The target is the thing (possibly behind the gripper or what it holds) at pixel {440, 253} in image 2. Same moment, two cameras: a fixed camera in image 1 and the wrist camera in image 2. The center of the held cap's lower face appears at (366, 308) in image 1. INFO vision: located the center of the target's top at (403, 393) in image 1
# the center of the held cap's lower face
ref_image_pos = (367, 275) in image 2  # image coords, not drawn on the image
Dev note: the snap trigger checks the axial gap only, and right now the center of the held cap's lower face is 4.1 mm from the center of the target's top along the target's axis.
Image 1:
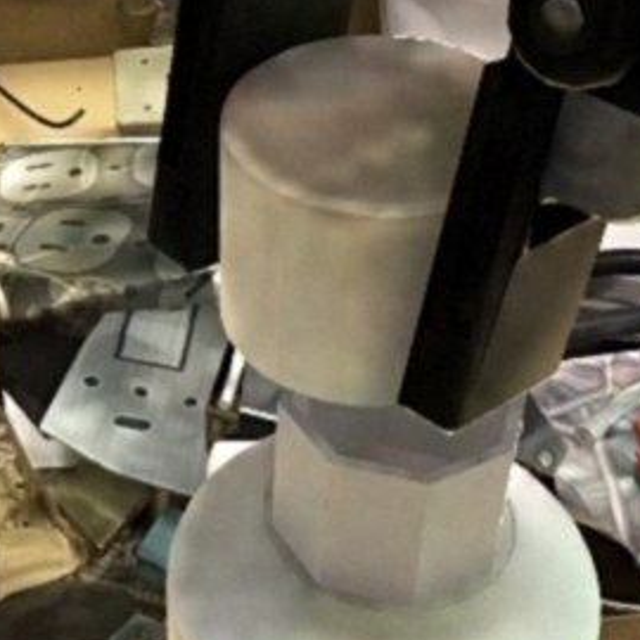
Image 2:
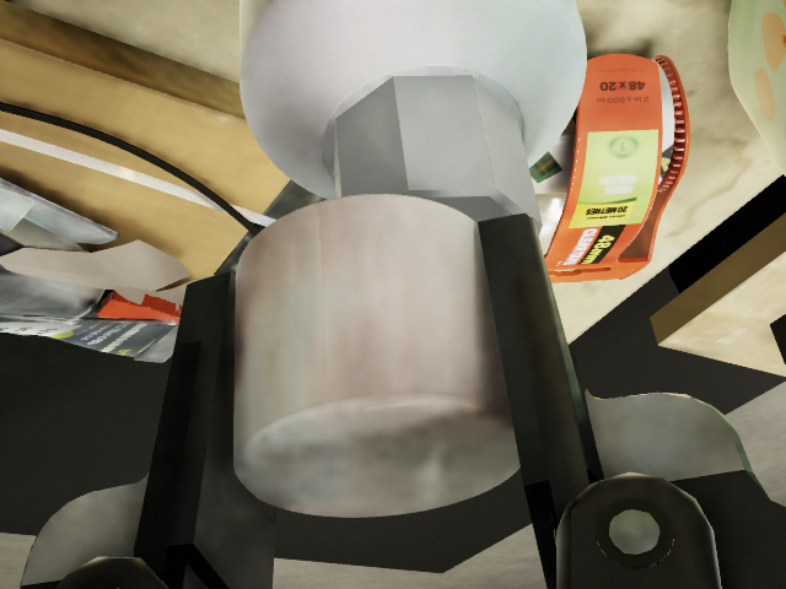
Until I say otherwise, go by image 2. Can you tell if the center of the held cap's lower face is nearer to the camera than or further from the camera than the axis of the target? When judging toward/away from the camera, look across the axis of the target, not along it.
Nearer
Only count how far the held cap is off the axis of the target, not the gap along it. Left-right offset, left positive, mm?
10 mm
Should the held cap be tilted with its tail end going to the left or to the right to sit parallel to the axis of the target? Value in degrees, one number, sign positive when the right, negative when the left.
1
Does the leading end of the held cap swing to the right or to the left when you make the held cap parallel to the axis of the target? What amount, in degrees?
1° left
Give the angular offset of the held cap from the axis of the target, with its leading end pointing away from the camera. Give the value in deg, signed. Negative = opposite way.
-1
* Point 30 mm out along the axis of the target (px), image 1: (433, 163)
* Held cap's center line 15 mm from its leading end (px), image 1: (375, 198)
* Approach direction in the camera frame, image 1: [0.03, 0.76, 0.65]
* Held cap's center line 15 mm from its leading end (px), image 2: (377, 383)
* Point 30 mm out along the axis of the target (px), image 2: (475, 470)
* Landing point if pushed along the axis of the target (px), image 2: (364, 249)
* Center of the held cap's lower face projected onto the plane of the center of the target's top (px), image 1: (363, 336)
